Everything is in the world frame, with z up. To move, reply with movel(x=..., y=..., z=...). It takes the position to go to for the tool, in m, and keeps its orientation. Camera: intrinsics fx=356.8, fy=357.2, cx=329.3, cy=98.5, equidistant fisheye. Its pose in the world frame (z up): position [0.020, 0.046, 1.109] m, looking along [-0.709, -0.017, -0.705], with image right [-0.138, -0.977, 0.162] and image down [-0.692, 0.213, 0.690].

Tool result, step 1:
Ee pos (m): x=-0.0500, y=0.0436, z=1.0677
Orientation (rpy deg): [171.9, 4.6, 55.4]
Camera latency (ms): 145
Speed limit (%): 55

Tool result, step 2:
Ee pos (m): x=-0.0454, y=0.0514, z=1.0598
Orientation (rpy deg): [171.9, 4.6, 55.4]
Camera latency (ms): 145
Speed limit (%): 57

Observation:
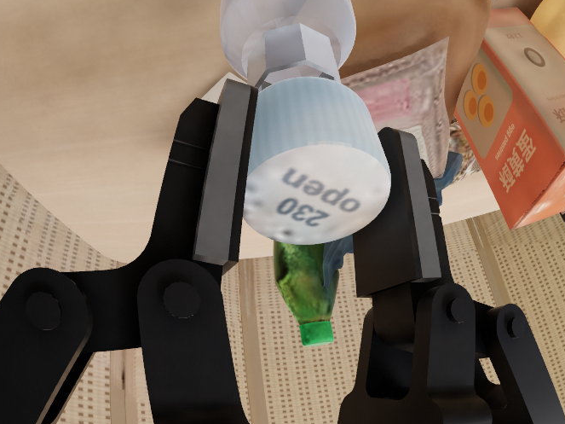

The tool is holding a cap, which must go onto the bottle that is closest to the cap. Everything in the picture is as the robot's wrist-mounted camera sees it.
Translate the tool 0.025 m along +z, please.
movel(x=-0.0454, y=0.0514, z=1.0848)
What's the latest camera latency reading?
145 ms
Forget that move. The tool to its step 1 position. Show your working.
Now at x=-0.0454, y=0.0514, z=1.0598
Move by x=-0.0046, y=-0.0078, z=0.0079
x: -0.0454 - 0.0046 = -0.0500
y: 0.0514 - 0.0078 = 0.0436
z: 1.0598 + 0.0079 = 1.0677
=> movel(x=-0.0500, y=0.0436, z=1.0677)
